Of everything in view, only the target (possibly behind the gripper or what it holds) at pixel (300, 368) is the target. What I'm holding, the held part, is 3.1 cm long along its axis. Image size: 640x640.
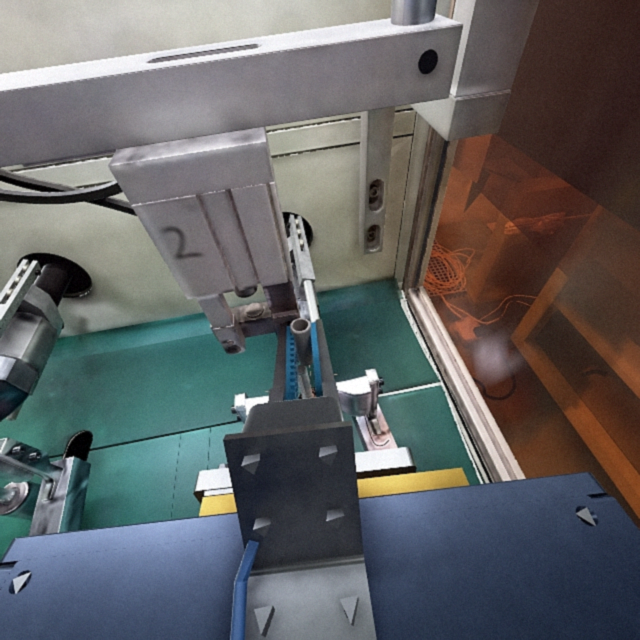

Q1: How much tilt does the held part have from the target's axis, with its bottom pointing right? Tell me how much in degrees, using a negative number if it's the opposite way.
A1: -1

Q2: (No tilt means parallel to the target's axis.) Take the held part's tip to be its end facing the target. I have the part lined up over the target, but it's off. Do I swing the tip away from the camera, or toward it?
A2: Away from the camera.

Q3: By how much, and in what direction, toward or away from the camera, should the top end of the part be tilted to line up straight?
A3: 4° toward the camera

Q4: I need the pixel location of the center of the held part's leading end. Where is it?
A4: (306, 359)

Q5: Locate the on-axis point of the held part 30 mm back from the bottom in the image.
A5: (300, 325)

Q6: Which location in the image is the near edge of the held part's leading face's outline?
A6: (307, 365)

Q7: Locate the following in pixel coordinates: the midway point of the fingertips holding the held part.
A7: (302, 334)

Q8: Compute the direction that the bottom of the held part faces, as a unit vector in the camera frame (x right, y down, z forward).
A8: [0.07, 0.68, 0.73]

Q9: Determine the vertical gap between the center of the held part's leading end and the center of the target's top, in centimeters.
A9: 0.69 cm

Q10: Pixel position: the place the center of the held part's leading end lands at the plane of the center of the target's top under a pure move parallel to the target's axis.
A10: (307, 365)
